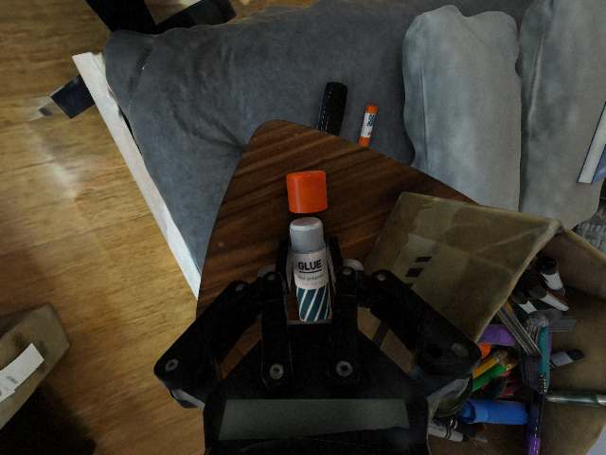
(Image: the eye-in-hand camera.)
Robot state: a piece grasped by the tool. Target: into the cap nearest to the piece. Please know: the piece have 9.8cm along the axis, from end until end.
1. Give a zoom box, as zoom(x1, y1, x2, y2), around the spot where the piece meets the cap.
zoom(230, 150, 410, 330)
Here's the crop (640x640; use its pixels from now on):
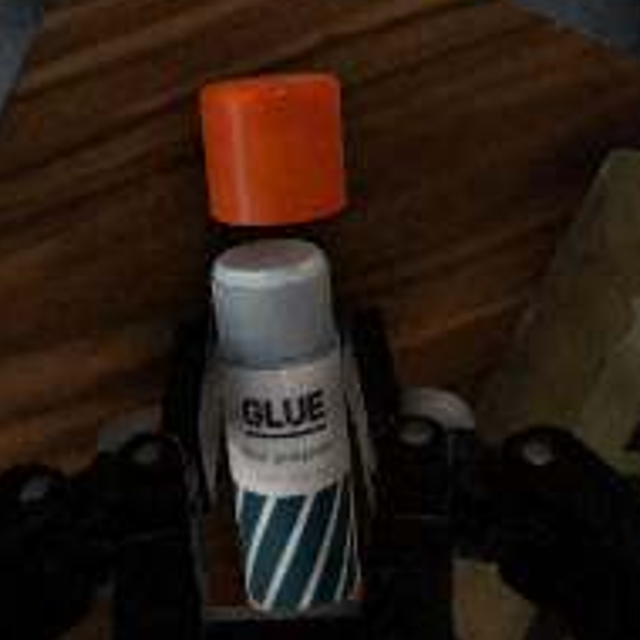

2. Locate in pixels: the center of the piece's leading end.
(267, 253)

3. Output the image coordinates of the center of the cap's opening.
(278, 208)

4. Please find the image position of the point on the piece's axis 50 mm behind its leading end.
(291, 466)

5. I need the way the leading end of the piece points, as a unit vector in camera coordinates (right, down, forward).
[-0.11, -0.94, -0.32]

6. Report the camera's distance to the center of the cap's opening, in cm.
17.2 cm

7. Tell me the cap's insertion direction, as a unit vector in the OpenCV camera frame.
[-0.09, -0.95, -0.31]

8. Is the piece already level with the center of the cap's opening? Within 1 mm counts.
No

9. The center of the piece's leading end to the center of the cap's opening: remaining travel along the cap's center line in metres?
0.0092 m

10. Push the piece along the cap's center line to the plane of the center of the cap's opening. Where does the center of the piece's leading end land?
(263, 210)

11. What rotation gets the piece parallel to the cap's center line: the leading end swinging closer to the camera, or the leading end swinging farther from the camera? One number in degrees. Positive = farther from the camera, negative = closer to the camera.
1

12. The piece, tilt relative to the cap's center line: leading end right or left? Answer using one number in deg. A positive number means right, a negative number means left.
-1

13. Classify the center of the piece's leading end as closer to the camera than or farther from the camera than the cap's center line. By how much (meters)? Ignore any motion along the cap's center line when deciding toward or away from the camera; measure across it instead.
Hard to tell from this view: probably between 0.0050 m closer and 0.0080 m farther. A closer look or another angle would help.

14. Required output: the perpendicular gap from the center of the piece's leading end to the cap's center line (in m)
0.0032 m
